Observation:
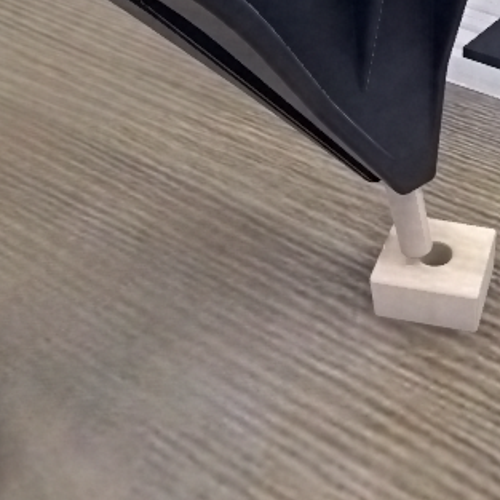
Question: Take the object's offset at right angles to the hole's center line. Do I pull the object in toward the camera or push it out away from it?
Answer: Push it out away from the camera, 1.8 mm.

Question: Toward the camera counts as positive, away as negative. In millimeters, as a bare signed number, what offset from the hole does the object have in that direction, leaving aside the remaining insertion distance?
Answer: 1.8

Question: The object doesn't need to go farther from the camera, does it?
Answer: Yes, it does.

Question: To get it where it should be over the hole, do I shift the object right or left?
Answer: right

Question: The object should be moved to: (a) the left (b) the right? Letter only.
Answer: b

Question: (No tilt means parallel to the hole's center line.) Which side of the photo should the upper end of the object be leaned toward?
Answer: The right.
